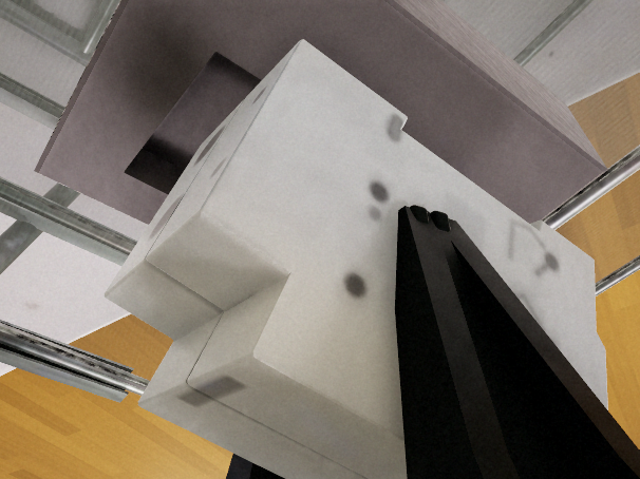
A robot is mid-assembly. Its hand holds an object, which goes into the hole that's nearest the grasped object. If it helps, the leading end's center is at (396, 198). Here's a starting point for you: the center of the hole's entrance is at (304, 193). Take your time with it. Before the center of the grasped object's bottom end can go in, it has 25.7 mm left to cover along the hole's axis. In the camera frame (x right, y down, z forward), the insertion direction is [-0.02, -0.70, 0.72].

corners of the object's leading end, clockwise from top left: (292, 30), (593, 255), (465, 310), (203, 143)
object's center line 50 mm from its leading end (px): (338, 459)
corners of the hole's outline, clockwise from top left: (205, 44), (470, 213), (371, 296), (123, 172)
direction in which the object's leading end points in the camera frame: [0.25, -0.78, 0.57]
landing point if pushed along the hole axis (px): (380, 124)
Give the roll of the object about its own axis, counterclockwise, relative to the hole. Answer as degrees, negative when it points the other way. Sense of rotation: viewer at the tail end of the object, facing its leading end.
1.8
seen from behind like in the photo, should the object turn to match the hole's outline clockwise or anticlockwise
clockwise
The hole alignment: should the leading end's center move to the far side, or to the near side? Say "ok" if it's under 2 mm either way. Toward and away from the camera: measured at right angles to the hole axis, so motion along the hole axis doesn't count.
far side
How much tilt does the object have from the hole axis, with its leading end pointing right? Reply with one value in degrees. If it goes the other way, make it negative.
16.8
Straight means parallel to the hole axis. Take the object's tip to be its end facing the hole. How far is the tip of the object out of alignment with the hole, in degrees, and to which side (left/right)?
16.8 degrees, right
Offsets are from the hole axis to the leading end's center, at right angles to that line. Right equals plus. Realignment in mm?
-19.1 mm
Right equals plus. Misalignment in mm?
19.1 mm
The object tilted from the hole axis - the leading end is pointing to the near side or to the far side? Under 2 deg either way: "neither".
near side
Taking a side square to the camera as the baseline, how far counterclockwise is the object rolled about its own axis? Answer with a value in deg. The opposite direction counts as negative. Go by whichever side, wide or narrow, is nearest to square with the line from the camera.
-32.0
